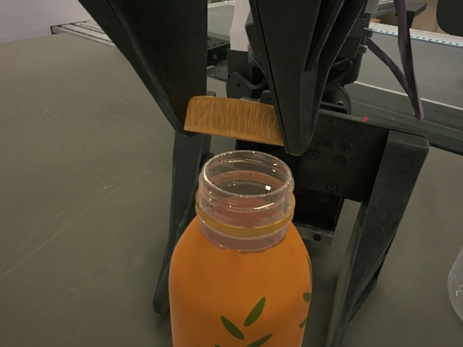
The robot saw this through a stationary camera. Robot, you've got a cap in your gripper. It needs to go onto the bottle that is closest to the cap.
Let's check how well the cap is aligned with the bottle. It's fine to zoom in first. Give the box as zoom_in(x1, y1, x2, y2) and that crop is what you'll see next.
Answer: zoom_in(150, 70, 320, 240)
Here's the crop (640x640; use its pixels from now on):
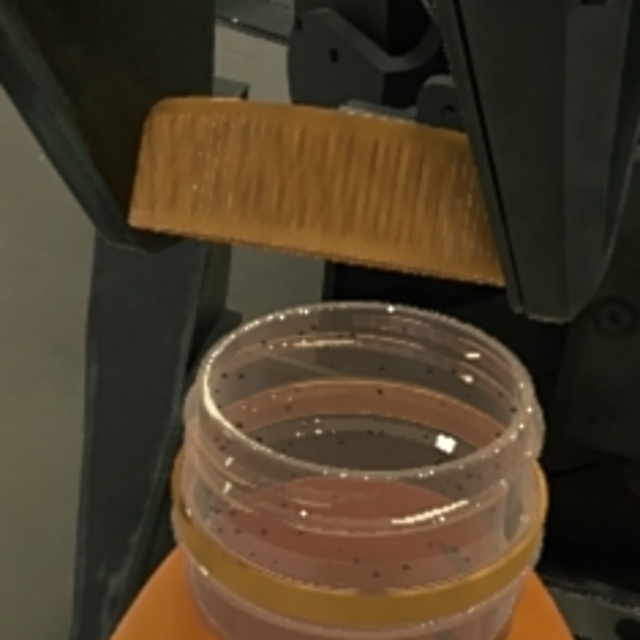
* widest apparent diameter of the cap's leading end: 415 px
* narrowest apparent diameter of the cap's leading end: 7 px
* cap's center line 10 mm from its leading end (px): (350, 155)
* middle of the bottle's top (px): (365, 381)
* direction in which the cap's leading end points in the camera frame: [-0.15, 0.99, 0.07]
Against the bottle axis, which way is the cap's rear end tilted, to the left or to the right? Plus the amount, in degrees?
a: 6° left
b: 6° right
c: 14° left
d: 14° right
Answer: b
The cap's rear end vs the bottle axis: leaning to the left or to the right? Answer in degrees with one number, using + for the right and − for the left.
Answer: 6
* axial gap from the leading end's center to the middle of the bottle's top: 13.5 mm
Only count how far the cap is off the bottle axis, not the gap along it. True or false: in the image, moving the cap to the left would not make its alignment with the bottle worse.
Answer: False
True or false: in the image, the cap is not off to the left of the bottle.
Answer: False
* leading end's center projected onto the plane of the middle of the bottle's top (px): (329, 375)
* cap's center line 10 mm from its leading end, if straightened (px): (339, 162)
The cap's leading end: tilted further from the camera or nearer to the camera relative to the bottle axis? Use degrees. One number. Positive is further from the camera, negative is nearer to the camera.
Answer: -28
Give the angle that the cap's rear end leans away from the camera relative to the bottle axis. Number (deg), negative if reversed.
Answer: 28
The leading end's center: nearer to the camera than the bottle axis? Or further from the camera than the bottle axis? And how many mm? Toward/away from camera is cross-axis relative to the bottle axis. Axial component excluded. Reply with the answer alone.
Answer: further, 0.9 mm
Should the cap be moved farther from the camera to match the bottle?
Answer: No
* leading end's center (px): (334, 257)
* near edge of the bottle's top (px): (362, 479)
